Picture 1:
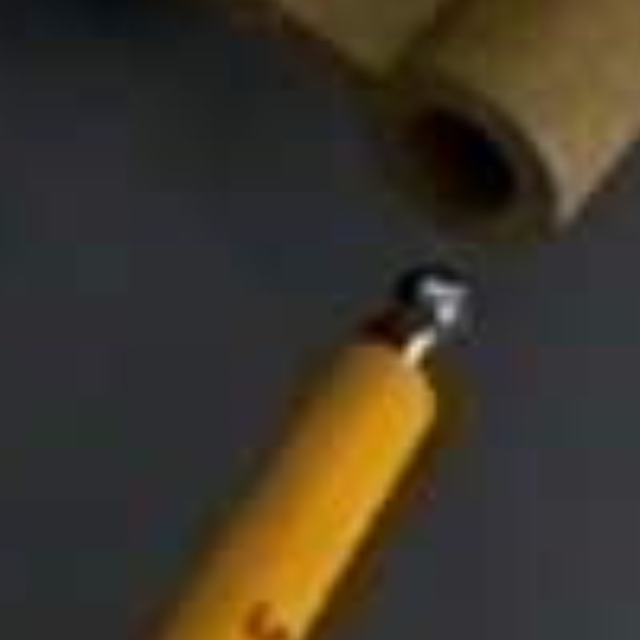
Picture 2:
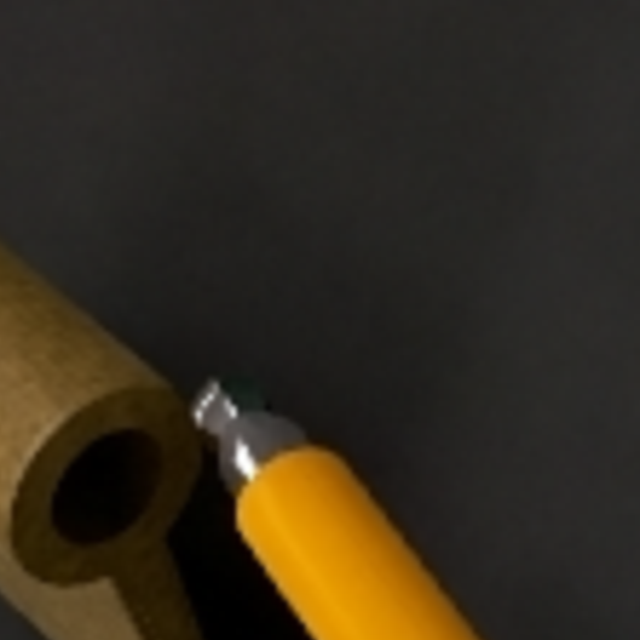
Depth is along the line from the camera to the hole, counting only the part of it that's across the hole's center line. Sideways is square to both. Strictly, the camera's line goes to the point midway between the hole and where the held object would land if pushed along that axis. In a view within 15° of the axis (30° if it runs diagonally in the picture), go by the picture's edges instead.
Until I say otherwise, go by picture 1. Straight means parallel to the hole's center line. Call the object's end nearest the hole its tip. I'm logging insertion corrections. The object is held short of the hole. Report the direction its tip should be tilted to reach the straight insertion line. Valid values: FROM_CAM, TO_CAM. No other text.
TO_CAM

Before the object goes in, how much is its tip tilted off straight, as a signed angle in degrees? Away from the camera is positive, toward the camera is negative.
+13°

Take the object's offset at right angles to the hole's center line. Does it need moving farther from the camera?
No.

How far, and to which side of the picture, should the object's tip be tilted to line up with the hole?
5° to the right

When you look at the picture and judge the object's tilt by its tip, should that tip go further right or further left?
The tip should go further right.

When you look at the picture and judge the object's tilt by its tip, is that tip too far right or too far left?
The tip is too far left.

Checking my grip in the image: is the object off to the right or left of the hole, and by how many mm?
Right, 4.4 mm

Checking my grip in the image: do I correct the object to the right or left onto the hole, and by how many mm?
Left, 4.4 mm
